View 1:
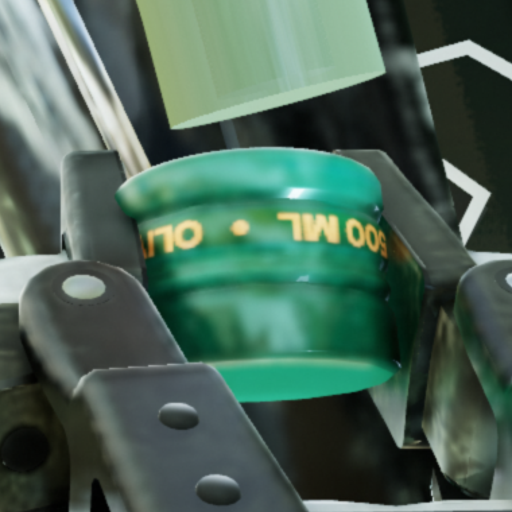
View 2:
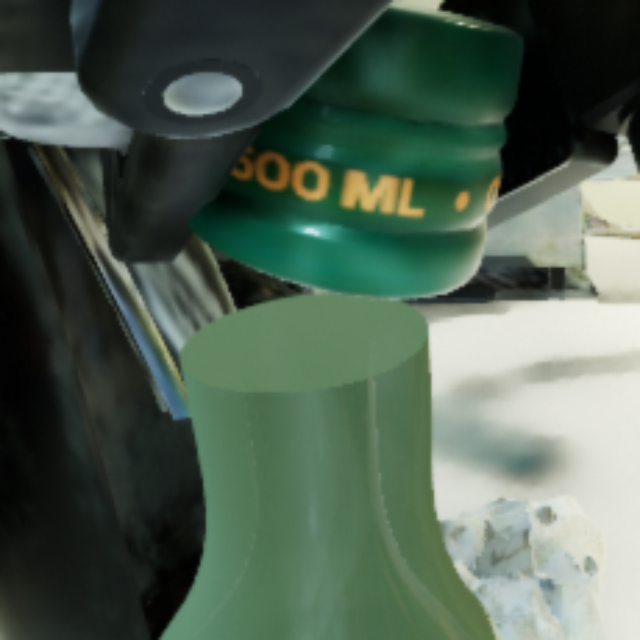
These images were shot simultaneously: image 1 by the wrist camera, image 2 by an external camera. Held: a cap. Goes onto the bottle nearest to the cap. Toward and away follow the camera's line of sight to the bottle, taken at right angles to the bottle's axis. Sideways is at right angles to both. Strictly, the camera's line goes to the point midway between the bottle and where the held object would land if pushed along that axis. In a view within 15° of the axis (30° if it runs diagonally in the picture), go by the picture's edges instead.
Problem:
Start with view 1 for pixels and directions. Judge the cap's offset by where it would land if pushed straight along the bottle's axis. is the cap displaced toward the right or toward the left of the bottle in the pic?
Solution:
toward the left
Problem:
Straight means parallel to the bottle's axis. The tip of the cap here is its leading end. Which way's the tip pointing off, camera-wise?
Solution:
Away from the camera.
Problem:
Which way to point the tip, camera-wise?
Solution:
Toward the camera.
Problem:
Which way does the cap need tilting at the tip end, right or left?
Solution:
Left
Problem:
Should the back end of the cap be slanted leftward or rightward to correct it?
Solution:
It should be slanted rightward.
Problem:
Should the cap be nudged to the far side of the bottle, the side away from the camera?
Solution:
No
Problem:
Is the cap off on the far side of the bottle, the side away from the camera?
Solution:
Yes
